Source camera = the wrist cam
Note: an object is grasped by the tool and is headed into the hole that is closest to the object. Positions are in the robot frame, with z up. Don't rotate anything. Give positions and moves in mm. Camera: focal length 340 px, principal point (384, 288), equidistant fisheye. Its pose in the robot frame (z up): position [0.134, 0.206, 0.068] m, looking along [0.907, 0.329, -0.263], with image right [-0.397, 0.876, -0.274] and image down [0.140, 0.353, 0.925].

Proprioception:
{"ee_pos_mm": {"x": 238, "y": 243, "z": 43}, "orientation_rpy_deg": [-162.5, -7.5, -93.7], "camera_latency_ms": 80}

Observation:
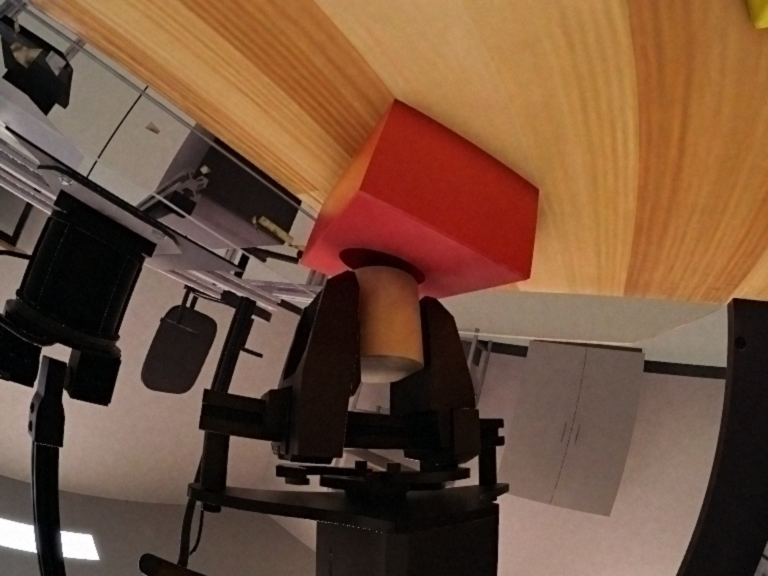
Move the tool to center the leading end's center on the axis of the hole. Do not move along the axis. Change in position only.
{"x": -2, "y": -1, "z": 0}
